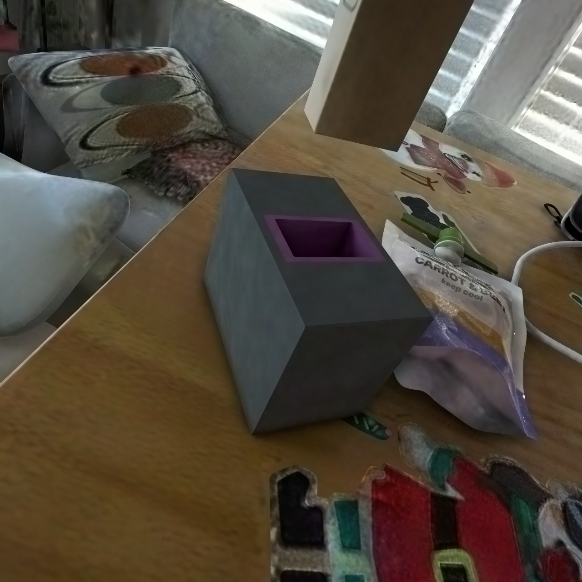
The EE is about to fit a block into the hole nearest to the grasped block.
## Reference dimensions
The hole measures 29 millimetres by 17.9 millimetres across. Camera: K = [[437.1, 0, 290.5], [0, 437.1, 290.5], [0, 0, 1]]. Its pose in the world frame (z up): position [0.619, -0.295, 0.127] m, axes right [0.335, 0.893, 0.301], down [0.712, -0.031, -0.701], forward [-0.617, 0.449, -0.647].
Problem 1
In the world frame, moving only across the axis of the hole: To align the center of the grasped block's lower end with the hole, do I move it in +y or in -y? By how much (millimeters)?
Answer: +y, 2.6 mm

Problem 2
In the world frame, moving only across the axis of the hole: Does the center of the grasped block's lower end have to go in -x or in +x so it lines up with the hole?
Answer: +x

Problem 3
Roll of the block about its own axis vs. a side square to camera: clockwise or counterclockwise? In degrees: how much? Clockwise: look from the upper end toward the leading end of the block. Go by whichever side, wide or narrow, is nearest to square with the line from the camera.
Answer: Counterclockwise, 25°

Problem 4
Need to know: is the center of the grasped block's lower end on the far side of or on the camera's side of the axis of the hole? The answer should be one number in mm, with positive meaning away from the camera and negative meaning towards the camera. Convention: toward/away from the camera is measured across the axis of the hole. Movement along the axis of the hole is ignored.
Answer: 3.3

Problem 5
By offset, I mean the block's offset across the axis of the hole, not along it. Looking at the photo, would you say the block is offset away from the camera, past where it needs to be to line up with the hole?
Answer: Yes

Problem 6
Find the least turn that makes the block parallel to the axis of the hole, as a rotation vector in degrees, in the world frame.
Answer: [0, 0, 0]

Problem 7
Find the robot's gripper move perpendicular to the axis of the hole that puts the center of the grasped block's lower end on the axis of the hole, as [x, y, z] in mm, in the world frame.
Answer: [6.0, 2.6, 0.0]

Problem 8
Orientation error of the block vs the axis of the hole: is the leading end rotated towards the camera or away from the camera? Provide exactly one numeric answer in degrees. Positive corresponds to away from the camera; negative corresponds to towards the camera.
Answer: 0

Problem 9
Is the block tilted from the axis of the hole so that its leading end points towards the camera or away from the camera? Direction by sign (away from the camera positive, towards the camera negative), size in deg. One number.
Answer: 0

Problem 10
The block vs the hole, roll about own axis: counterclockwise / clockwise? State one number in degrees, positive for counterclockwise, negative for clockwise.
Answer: -10

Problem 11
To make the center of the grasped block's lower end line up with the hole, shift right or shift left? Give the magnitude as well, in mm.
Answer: Right, 5.6 mm

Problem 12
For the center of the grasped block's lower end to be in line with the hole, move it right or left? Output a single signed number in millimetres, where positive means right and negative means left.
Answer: 5.6

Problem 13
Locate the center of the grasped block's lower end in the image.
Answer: (350, 131)

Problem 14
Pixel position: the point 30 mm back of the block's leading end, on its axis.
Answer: (401, 8)

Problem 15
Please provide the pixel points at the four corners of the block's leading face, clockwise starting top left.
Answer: (303, 110), (381, 129), (397, 152), (313, 133)

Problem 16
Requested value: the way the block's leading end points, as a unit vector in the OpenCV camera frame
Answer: [-0.30, 0.70, 0.65]

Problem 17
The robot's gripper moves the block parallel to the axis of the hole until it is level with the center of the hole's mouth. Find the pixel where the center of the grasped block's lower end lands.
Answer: (311, 226)

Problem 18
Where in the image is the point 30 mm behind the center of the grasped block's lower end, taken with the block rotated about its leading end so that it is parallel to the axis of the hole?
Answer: (401, 8)
